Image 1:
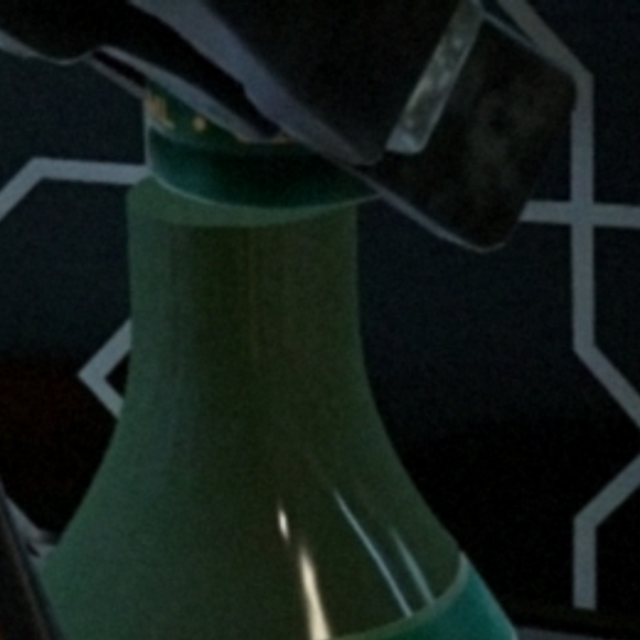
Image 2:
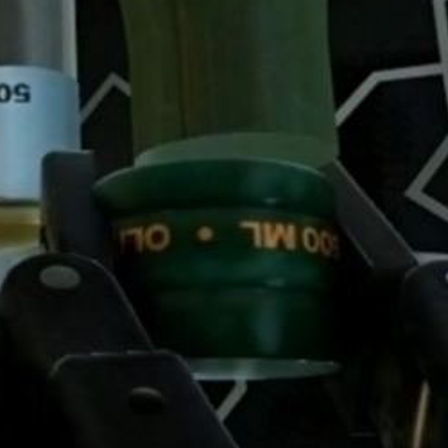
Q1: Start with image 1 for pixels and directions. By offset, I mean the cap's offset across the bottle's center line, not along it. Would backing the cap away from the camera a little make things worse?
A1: Yes
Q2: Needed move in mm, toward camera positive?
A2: 1.1 mm
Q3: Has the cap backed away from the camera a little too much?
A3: Yes
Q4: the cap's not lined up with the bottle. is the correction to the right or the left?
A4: to the left
